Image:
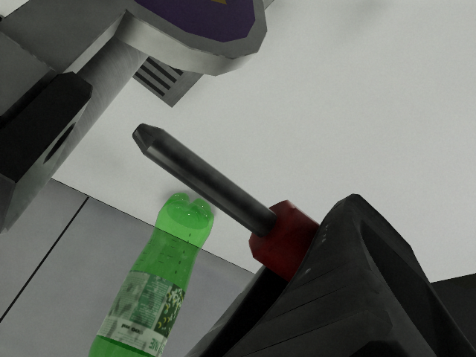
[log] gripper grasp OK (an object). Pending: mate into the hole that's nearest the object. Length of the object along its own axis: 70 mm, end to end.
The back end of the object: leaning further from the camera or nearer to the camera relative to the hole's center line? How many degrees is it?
nearer, 7°
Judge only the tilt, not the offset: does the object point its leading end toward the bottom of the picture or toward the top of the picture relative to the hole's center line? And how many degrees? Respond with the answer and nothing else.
up, 2°
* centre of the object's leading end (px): (136, 128)
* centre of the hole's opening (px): (57, 141)
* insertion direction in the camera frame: [-0.75, -0.55, -0.37]
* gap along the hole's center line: 9 mm
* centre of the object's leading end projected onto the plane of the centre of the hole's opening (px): (91, 97)
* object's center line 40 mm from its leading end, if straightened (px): (280, 231)
